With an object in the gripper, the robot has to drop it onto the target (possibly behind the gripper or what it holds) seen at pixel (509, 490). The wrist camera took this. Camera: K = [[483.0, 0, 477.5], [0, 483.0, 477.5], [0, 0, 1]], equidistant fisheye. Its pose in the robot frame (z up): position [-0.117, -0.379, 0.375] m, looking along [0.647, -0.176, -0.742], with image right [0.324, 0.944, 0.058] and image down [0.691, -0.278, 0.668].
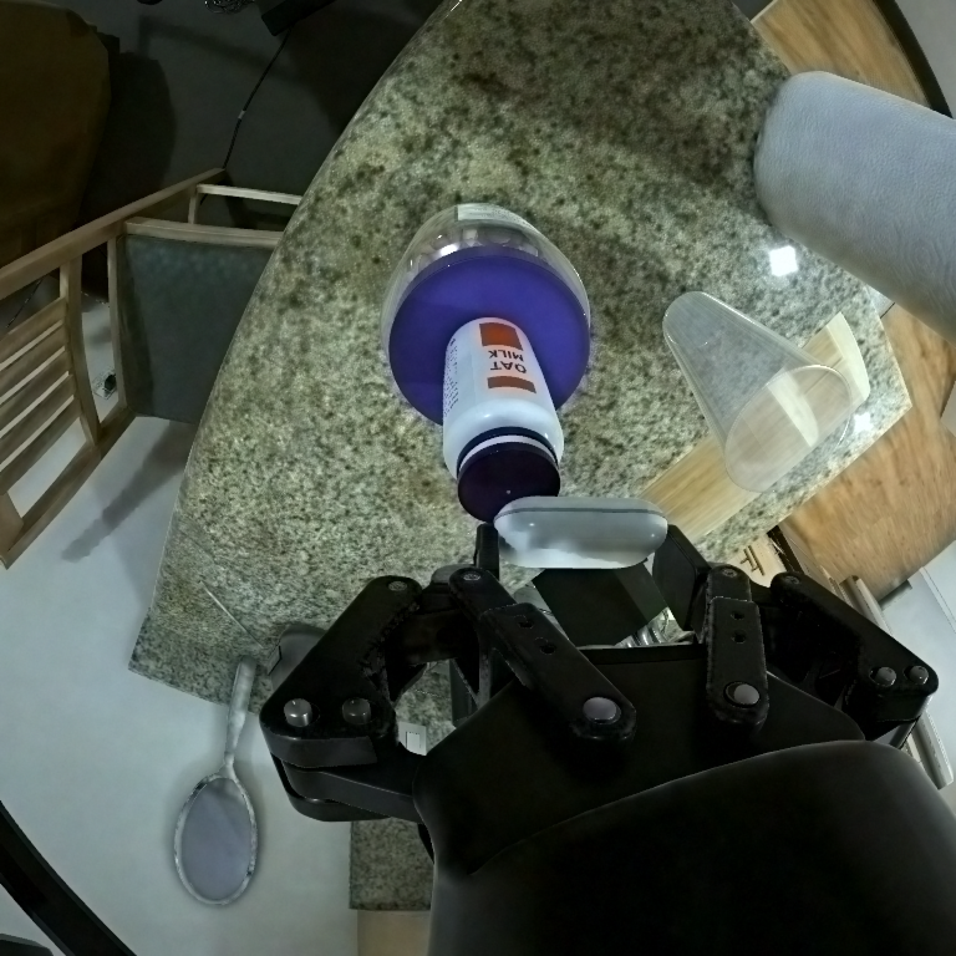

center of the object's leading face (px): (577, 510)
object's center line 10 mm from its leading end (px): (578, 537)
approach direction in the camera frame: [-0.06, -0.67, 0.74]
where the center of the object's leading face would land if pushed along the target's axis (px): (571, 486)
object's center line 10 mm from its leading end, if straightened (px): (583, 531)
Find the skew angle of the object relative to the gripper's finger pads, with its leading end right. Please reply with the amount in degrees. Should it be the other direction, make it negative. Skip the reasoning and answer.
1
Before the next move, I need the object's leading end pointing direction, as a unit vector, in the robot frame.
[-0.39, 0.23, -0.89]
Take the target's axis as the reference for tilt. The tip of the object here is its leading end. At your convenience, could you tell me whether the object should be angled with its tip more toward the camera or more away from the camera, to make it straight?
Away
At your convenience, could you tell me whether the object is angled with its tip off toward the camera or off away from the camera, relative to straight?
Toward
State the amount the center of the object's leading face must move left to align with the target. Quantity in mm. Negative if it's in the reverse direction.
22.8
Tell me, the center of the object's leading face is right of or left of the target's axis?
right
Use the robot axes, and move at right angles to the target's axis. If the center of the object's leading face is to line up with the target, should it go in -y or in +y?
-y
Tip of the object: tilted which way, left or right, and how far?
12° to the right
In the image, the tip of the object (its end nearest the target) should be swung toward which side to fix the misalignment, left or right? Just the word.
left
